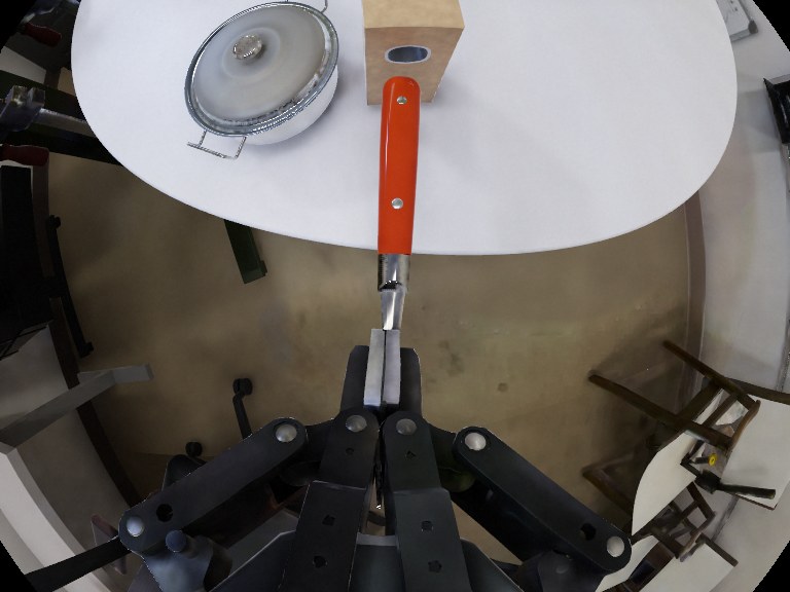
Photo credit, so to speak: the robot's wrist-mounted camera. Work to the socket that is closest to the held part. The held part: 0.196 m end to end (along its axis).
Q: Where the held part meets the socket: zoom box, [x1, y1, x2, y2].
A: [290, 20, 470, 200]
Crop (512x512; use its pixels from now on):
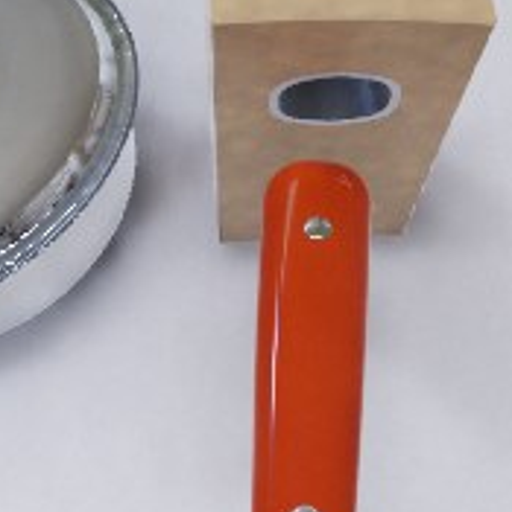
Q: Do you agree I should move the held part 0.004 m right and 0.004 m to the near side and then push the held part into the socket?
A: No. Swing the held part's tail end 6.5 degrees right and 11.1 degrees to the far side, pivoting on its leading end. Then make that move, and push it straight in.
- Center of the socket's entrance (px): x=334, y=99
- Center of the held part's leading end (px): x=318, y=167
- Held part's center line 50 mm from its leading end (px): x=307, y=421
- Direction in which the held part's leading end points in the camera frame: [0.04, -1.00, 0.01]
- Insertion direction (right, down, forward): [-0.09, -0.98, -0.17]
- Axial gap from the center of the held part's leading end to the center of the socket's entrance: 0.012 m
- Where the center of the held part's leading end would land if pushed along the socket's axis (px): x=311, y=114
